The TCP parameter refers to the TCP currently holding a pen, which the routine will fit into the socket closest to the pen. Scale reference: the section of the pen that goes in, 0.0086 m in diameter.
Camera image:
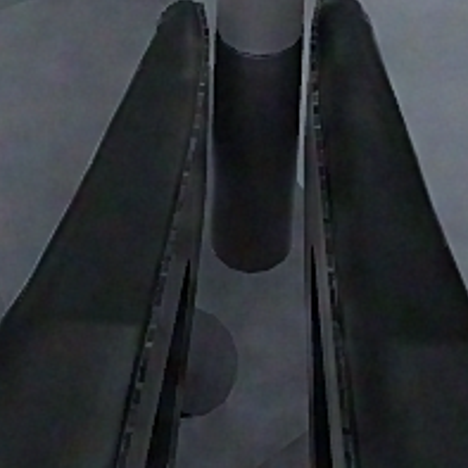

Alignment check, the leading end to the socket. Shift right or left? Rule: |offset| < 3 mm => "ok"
left
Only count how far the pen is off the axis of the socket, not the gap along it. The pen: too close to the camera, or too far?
Too close
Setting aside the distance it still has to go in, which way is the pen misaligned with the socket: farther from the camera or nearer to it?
Nearer
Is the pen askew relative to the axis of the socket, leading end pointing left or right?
right
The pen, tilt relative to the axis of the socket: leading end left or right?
right
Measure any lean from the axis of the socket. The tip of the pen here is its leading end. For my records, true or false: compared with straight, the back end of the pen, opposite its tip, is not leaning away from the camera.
False
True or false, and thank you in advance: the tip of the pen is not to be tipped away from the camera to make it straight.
False
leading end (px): (251, 236)
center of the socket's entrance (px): (186, 359)
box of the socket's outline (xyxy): [134, 306, 238, 417]
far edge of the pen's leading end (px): (259, 201)
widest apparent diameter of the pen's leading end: 85 px
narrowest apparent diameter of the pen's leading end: 73 px
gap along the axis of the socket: 20.7 mm
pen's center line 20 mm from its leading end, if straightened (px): (287, 76)
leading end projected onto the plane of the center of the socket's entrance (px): (218, 385)
